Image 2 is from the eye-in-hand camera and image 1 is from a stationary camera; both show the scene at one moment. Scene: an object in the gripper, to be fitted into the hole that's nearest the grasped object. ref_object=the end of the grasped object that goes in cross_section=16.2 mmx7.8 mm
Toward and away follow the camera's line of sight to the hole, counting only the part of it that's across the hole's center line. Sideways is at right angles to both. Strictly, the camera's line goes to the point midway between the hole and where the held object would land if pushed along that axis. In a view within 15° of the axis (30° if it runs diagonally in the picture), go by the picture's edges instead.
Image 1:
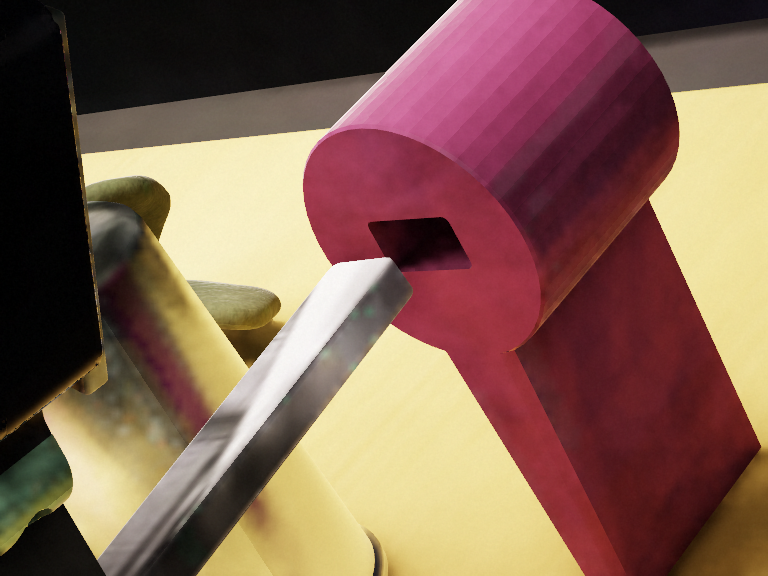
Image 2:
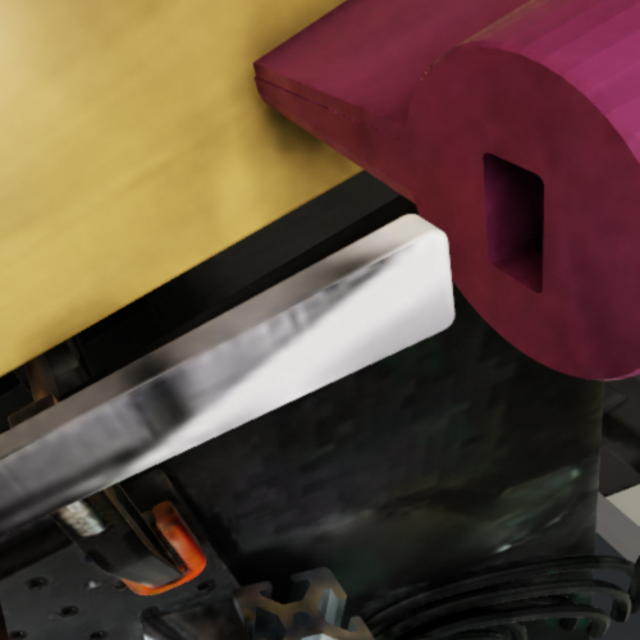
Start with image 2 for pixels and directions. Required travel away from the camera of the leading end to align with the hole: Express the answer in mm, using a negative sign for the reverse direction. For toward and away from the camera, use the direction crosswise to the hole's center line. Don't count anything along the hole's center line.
2.1

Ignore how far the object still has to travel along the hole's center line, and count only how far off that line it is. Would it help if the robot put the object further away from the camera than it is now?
Yes

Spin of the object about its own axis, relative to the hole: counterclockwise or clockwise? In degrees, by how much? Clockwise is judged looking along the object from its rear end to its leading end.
5 degrees counterclockwise

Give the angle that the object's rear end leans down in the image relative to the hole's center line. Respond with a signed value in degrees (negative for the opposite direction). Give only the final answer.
-1

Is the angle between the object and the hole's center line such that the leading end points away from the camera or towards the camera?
towards

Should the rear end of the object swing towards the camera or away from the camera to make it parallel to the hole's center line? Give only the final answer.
towards

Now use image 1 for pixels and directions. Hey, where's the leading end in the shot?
(376, 273)

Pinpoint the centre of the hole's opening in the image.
(419, 245)

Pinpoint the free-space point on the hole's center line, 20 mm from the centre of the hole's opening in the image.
(352, 317)

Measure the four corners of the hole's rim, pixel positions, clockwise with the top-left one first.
(365, 222), (445, 216), (474, 268), (393, 272)

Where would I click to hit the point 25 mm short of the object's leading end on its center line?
(296, 374)

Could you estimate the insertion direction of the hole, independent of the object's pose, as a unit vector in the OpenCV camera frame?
[0.56, -0.61, 0.57]

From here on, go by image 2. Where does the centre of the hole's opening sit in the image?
(513, 224)

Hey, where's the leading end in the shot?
(441, 263)

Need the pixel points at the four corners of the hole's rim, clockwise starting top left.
(482, 149), (544, 177), (542, 296), (488, 262)

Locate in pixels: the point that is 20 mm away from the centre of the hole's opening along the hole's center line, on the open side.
(363, 302)

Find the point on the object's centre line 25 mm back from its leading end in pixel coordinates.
(262, 353)

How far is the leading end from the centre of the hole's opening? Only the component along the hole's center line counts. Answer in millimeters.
10.1 mm

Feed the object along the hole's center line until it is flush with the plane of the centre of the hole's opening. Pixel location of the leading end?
(521, 221)

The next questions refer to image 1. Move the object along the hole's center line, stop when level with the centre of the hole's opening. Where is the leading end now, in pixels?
(409, 237)
